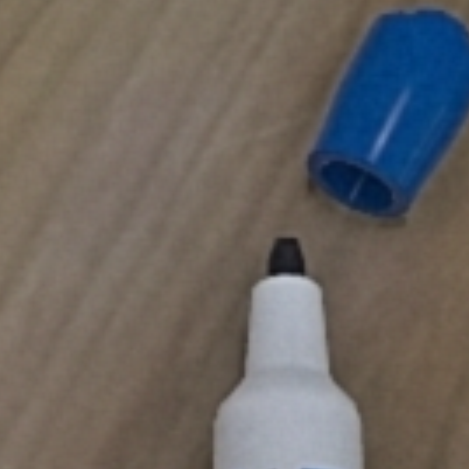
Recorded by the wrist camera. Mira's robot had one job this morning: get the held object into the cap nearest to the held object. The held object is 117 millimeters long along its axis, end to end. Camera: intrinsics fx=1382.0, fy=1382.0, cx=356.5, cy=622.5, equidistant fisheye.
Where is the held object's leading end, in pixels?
x=282, y=233

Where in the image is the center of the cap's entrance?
x=356, y=186

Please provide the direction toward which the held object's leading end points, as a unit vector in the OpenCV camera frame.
[-0.02, -0.97, 0.22]

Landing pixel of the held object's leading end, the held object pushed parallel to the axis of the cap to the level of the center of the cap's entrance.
x=317, y=169

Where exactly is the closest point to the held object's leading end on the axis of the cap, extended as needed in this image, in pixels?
x=322, y=251

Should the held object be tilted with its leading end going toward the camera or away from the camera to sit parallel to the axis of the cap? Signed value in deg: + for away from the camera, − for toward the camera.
-10

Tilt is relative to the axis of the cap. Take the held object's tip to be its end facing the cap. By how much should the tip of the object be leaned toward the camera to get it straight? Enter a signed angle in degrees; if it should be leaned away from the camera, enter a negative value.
10°

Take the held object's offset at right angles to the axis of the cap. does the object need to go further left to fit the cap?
no

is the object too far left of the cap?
yes

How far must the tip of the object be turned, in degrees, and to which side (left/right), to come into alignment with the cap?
25 degrees, right

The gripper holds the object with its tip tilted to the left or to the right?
The tip is tilted to the left.
